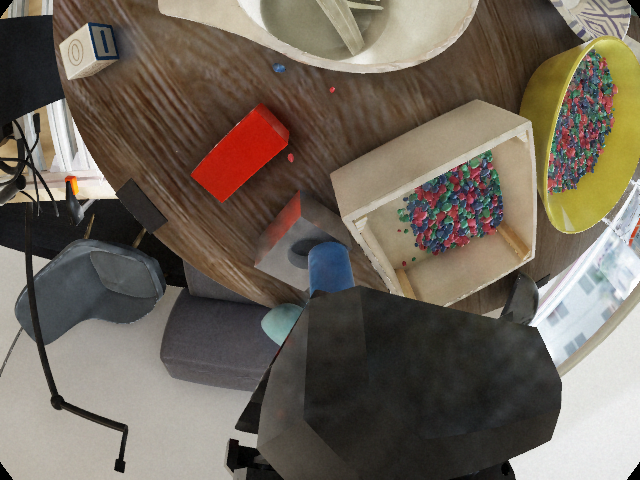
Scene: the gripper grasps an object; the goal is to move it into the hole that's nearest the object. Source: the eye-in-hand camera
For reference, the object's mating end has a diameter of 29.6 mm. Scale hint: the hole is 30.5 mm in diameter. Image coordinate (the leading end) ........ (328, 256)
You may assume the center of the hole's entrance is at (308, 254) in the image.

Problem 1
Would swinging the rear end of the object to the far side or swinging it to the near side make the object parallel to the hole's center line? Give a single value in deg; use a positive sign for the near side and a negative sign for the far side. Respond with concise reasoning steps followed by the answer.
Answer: If it were straight, the object would be seen about 42° from end-on
It's seen about 45° from end-on
Its rear end leans 45 - 42 = 3° to the far side, so its leading end points to the near side
Answer: 3

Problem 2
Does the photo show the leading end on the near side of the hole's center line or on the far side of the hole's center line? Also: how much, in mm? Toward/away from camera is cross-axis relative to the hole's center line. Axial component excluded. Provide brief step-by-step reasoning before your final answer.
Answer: Leading end at (328, 256), hole at (308, 254)
Gap along the axis ≈ 1.1 mm
Pushed straight in, it lands at (328, 255)
Its miss has a component of 3.4 px to the far side
Scale that way ≈ 1.03 px/mm
Offset = 3.4 / 1.03 = 3.3 mm
Answer: far side, 3.3 mm

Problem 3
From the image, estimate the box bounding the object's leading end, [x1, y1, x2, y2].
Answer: [307, 241, 348, 269]

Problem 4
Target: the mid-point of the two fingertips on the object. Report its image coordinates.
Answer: (313, 305)

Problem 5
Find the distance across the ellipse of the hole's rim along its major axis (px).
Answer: 42 px

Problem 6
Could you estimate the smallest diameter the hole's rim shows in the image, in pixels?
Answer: 32 px

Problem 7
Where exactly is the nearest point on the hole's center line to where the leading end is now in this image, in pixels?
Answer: (308, 255)
